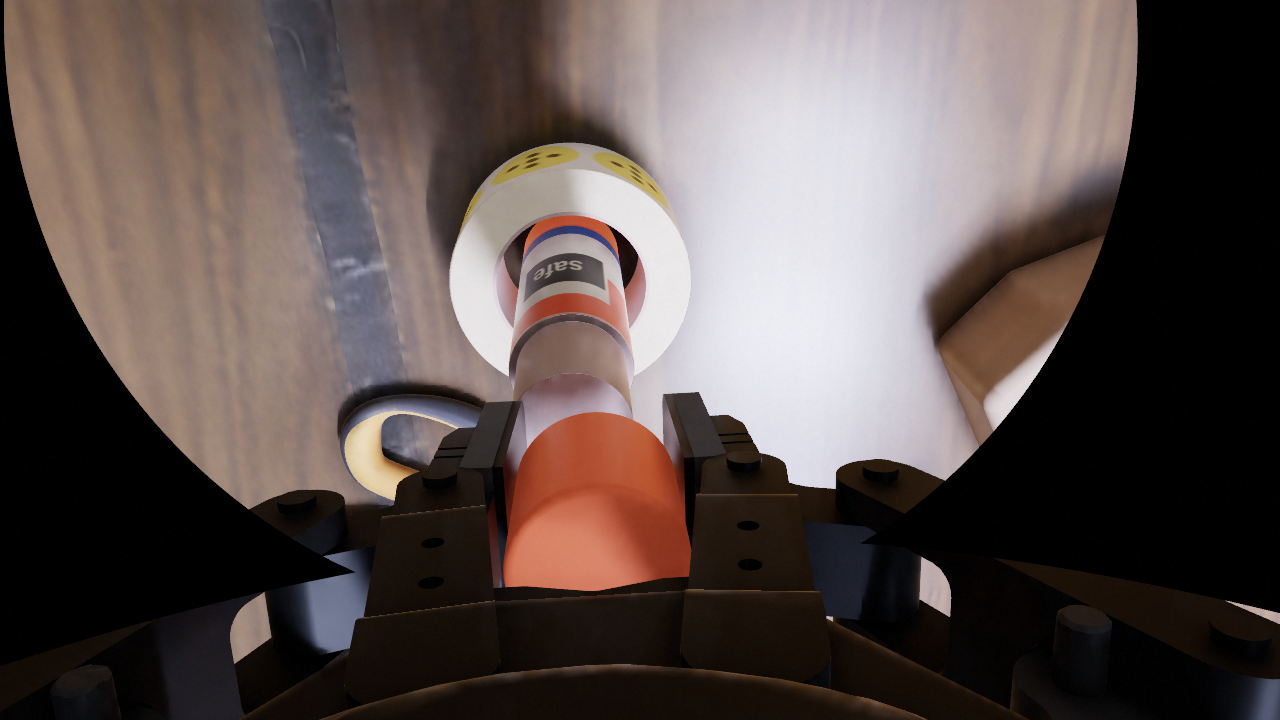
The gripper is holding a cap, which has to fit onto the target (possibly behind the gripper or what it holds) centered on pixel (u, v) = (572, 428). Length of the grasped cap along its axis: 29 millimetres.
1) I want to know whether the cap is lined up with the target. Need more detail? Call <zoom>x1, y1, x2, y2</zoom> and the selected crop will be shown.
<zoom>390, 250, 820, 680</zoom>
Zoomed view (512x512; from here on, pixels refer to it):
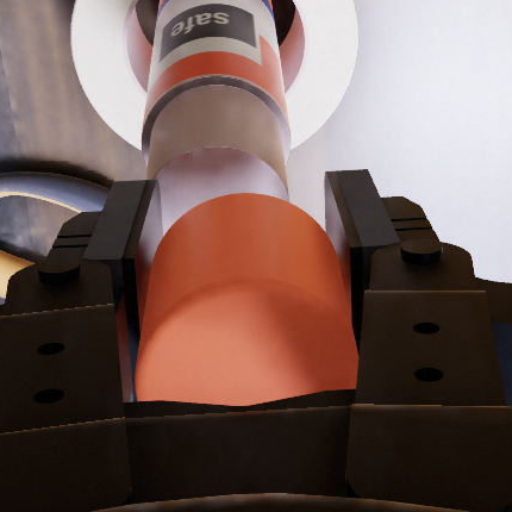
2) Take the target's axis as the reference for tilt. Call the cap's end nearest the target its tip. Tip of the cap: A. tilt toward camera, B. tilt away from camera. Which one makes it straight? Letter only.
A
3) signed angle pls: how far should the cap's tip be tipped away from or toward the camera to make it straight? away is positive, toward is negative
-10°
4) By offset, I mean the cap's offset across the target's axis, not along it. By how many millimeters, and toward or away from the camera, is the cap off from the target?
2.1 mm toward the camera.
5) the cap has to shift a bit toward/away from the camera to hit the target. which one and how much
away, 2.1 mm
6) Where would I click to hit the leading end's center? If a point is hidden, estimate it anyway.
[245, 281]
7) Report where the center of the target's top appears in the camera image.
[216, 212]
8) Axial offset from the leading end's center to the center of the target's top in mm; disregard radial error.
23.0 mm
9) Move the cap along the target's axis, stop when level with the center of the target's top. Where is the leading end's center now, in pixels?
[241, 200]
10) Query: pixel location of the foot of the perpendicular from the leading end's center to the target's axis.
[217, 294]
